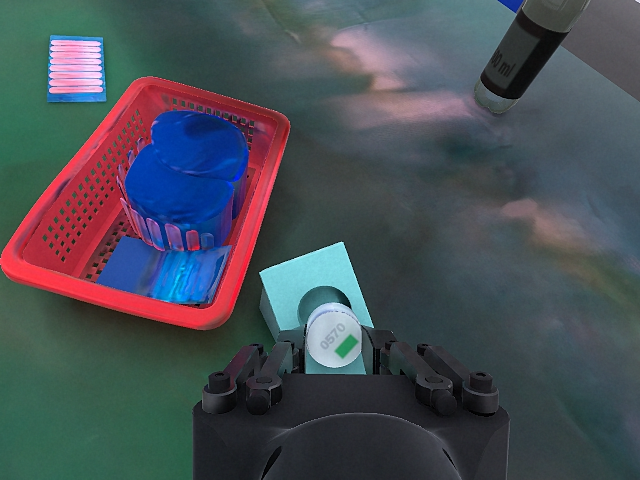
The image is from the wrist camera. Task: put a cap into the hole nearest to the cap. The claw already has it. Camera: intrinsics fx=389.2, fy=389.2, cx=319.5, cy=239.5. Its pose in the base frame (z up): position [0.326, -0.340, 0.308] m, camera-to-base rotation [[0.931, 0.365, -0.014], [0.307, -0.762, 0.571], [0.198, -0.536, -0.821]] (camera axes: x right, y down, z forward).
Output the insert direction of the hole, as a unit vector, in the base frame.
[0.00, 0.58, -0.81]
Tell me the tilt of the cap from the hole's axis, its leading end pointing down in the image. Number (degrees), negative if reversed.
-1
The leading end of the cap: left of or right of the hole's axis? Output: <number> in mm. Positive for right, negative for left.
5
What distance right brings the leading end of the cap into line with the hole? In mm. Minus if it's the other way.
-5
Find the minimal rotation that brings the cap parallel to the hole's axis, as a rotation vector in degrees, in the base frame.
[0, -1, -1]
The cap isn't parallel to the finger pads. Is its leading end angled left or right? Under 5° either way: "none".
none
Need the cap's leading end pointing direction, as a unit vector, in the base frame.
[-0.03, 0.59, -0.81]
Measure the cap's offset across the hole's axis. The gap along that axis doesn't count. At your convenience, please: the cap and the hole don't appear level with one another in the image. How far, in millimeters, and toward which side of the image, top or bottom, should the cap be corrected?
Toward the top, 7 mm
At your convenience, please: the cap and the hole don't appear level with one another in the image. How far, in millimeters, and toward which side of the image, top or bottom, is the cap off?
Toward the bottom, 7 mm
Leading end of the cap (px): (332, 329)
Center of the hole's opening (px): (324, 313)
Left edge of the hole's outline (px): (297, 313)
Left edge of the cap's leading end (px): (305, 329)
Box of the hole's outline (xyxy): [297, 285, 352, 340]
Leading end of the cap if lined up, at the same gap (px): (324, 316)
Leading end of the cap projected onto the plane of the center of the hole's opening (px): (332, 324)
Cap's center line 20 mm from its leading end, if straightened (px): (333, 337)
